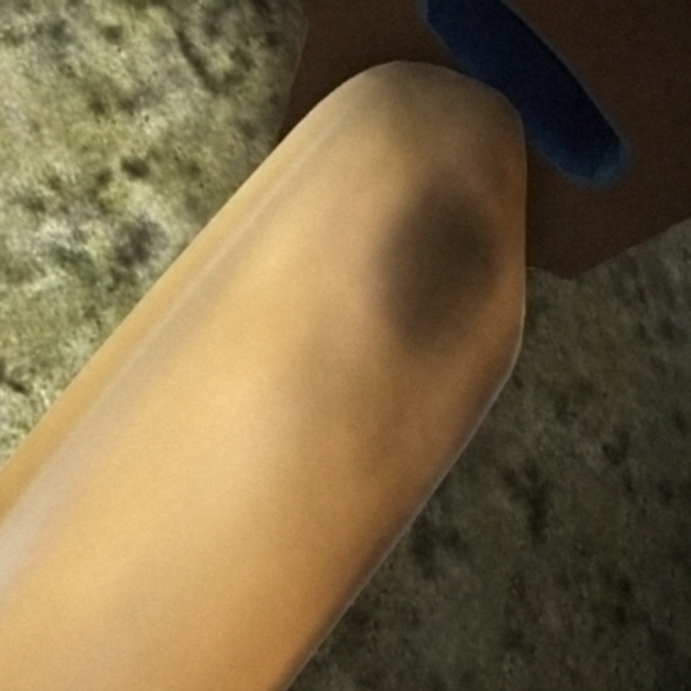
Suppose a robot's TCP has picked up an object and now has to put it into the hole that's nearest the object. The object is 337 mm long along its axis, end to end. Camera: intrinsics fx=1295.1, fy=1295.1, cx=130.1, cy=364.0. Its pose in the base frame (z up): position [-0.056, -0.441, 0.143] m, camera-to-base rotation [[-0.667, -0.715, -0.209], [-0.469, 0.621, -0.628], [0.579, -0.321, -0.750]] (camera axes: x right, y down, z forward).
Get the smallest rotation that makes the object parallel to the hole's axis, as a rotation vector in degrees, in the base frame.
[1, 0, 3]
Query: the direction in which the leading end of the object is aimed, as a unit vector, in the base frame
[-0.06, -1.00, 0.01]
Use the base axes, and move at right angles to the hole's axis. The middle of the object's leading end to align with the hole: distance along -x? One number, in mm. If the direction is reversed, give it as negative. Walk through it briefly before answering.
Move right ≈ 2.2 mm, along [-0.90, 0.00, 0.44]
Move to the far side ≈ -1.7 mm, along [-0.44, 0.00, -0.90]
x: 2.2 × -0.9 + -1.7 × -0.44 = -1.2 mm
=> 1.2
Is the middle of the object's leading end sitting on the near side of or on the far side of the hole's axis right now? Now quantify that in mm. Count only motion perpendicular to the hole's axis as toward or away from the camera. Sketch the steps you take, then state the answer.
Leading end at (481, 118), hole at (524, 79)
Gap along the axis ≈ 9.3 mm
Pushed straight in, it lands at (503, 81)
Its miss has a component of 11.8 px to the far side
Scale that way ≈ 7.06 px/mm
Offset = 11.8 / 7.06 = 1.7 mm
=> far side, 1.7 mm
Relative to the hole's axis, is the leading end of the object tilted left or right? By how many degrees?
right, 3°
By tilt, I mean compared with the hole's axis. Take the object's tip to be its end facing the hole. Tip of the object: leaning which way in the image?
Right
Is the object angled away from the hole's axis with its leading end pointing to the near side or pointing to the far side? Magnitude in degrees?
far side, 1°
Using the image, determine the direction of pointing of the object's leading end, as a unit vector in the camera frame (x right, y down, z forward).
[0.52, -0.58, 0.63]
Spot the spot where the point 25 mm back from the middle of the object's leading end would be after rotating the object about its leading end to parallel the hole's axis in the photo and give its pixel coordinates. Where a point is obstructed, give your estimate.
(413, 231)
